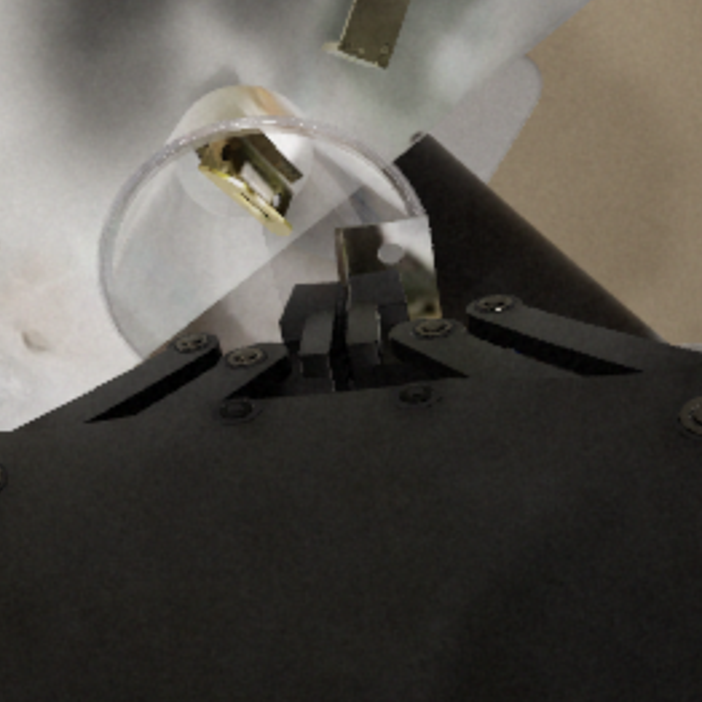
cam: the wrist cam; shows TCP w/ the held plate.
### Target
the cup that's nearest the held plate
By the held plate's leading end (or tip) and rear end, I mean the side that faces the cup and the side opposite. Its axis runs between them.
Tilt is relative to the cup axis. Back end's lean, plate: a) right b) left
b
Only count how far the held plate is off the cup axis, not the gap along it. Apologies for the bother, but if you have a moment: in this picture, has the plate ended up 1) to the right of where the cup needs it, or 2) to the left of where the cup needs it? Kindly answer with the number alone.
1
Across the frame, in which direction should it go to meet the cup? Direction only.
left
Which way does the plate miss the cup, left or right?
right
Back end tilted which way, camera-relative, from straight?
Toward the camera.
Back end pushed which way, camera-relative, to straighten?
Away from the camera.
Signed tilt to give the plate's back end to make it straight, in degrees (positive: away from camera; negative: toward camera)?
+12°
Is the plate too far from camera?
Yes
